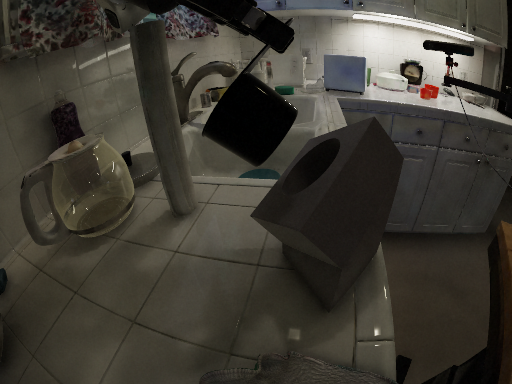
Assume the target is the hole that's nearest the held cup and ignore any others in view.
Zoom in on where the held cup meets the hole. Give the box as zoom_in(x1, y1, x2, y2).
zoom_in(200, 60, 370, 230)
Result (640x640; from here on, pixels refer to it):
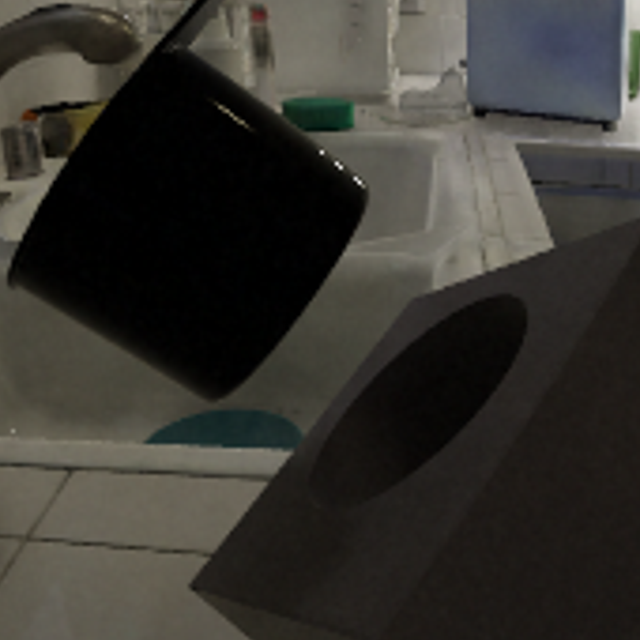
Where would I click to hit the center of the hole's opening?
(413, 397)
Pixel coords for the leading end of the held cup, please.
(292, 296)
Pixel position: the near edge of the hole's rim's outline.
(453, 438)
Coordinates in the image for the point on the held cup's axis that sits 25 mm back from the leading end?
(211, 239)
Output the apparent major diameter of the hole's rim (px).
291
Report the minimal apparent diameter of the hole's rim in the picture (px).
99
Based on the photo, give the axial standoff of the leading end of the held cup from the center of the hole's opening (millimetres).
38.2
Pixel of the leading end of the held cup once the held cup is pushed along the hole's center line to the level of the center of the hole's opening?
(392, 396)
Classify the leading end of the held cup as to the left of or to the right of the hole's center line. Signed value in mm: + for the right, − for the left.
-3.5
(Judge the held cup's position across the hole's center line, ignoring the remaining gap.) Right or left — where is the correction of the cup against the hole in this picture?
Right
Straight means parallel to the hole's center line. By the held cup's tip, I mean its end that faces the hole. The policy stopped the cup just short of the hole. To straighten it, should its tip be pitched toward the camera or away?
Its tip should be pitched away from the camera.
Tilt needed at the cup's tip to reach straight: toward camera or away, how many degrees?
Away, 2°
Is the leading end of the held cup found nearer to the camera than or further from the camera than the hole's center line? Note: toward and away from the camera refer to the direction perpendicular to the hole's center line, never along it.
Further
